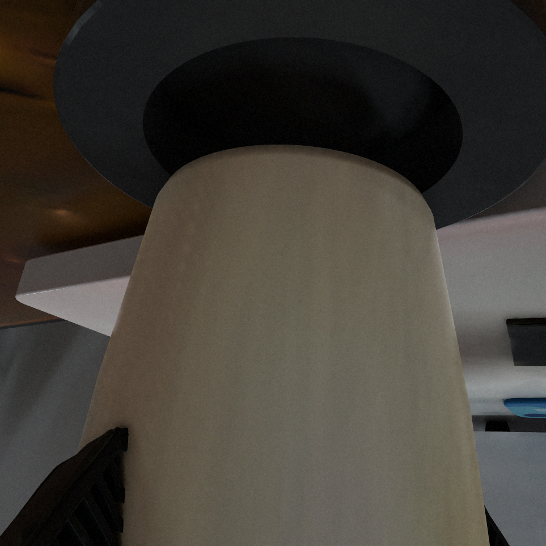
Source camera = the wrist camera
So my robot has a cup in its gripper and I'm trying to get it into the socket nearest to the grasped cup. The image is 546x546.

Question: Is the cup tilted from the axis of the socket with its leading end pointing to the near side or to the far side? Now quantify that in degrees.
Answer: 1° to the near side
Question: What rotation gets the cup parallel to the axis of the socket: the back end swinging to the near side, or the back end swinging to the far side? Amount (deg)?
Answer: 1° to the near side
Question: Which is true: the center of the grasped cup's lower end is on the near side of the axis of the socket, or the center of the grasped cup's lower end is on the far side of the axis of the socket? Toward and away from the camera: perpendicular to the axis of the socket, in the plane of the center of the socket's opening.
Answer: far side
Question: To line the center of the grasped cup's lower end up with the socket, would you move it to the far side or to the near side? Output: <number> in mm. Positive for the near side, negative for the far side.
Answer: +14.7
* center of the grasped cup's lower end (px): (292, 209)
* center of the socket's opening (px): (297, 149)
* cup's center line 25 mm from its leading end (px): (285, 306)
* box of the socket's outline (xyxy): [143, 38, 462, 219]
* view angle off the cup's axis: 64°
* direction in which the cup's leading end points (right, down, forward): [0.09, -0.87, 0.48]
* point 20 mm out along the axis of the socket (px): (292, 225)
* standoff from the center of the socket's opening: 8.5 mm
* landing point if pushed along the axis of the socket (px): (294, 180)
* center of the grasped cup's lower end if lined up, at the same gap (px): (295, 180)
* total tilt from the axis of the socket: 1°
